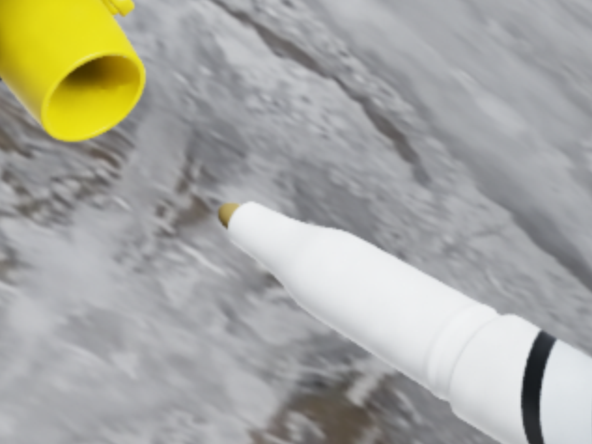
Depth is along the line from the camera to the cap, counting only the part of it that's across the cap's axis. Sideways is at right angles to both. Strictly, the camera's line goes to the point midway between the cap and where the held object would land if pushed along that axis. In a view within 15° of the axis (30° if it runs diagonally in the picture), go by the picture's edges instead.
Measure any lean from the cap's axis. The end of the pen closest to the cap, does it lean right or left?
It leans left.

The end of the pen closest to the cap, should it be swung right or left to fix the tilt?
It should be swung right.

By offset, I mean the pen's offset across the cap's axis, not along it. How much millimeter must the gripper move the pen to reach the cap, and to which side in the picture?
3.2 mm to the left

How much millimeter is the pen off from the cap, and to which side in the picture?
3.2 mm to the right

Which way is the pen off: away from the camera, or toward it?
away
